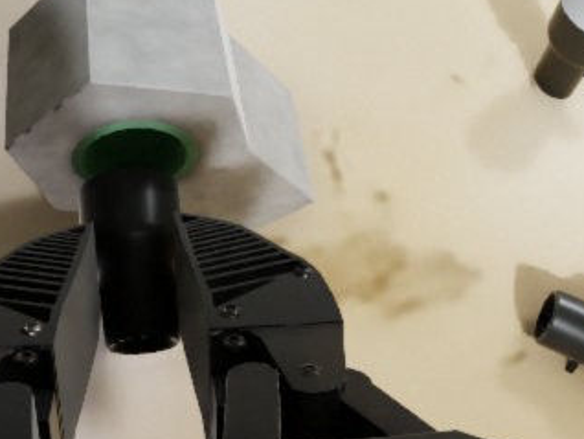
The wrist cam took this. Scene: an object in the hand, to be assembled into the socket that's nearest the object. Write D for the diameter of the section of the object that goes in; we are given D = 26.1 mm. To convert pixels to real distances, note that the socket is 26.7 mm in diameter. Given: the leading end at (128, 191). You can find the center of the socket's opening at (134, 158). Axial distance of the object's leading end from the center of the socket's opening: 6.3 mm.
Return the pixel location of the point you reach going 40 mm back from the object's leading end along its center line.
(143, 341)
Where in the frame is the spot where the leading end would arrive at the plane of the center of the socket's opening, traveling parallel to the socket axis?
(126, 171)
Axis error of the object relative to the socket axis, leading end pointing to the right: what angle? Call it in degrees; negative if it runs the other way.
-1.5
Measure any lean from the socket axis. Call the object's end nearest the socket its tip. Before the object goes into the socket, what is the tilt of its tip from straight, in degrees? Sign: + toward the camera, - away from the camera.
+5.0°
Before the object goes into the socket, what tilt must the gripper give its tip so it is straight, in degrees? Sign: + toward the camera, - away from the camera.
-5.0°
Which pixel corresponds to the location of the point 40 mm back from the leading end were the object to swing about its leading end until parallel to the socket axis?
(138, 337)
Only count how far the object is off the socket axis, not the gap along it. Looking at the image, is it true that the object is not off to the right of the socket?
Yes
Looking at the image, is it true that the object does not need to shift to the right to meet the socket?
No
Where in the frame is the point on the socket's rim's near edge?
(132, 127)
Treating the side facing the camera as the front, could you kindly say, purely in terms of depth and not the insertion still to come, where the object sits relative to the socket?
Behind it
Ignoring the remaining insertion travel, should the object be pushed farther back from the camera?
No.
